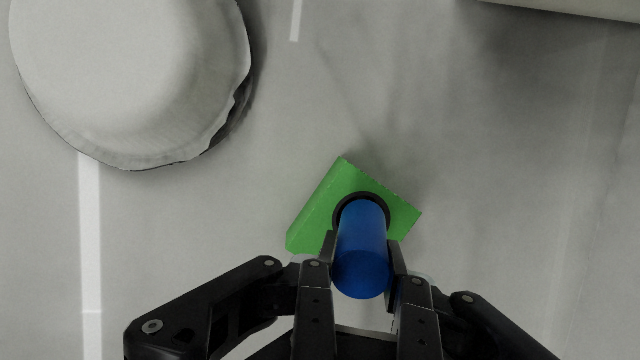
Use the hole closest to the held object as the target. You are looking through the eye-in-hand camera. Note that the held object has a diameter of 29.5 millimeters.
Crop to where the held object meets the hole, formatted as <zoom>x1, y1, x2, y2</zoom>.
<zoom>300, 170, 430, 300</zoom>
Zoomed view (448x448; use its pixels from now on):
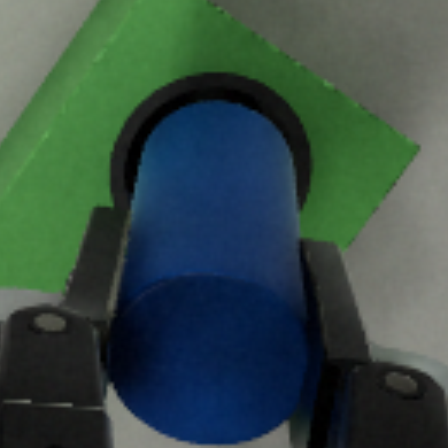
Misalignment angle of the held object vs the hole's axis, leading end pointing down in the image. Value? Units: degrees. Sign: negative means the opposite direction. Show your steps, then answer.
Leading end at [216, 169]
50 mm back along its center line: [208, 318]
If it were straight, that would be at [291, 270]
The difference has a component of 51.4 px down in the image
At about 6.3 px/mm, that's 51.4 / 6.3 = 8.2 mm
Its tail end leans asin(8.2 / 50) = 9° that way, so its leading end points up in the image
So: -9
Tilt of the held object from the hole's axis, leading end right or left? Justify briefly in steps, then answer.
Leading end at [216, 169]
50 mm back along its center line: [208, 318]
If it were straight, that would be at [291, 270]
The difference has a component of 78.0 px left
At about 6.57 px/mm, that's 78.0 / 6.57 = 11.9 mm
Its tail end leans asin(11.9 / 50) = 14° that way, so its leading end points right
So: right
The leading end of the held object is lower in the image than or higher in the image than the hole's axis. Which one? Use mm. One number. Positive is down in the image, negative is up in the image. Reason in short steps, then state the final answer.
Leading end at [216, 169], hole at [211, 172]
Gap along the axis ≈ 4.3 mm
Pushed straight in, it lands at [211, 162]
Its miss has a component of 10.2 px up in the image
Scale that way ≈ 4.83 px/mm
Offset = 10.2 / 4.83 = 2.1 mm
So: -2.1
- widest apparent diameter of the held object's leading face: 153 px
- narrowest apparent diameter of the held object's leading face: 135 px
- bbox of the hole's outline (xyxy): [125, 87, 296, 255]
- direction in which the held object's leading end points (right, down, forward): [0.15, -0.33, 0.93]
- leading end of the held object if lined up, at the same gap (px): [216, 179]
